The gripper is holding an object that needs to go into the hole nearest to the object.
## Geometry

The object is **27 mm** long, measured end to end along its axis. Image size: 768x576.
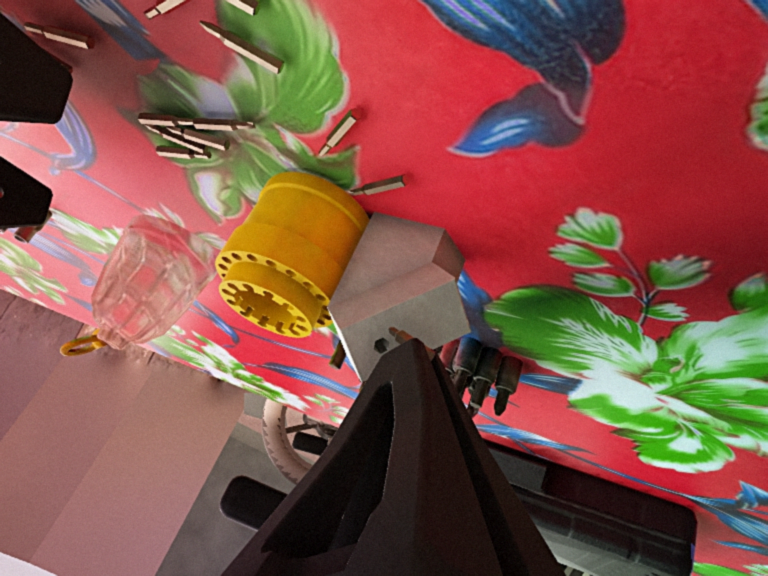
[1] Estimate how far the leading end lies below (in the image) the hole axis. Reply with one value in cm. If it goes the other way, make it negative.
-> -0.77
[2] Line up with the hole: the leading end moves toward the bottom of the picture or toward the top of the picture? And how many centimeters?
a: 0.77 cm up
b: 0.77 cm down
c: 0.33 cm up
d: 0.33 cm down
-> b
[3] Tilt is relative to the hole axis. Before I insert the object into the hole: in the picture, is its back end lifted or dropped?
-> Lifted
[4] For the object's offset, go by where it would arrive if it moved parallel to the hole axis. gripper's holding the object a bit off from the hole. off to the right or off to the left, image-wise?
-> to the right
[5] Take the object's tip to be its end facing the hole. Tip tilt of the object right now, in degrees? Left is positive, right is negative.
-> +6°
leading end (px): [389, 328]
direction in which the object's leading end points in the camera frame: [-0.39, -0.21, 0.90]
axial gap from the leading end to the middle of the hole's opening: 0.47 cm
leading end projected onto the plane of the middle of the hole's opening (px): [385, 323]
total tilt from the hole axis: 8°
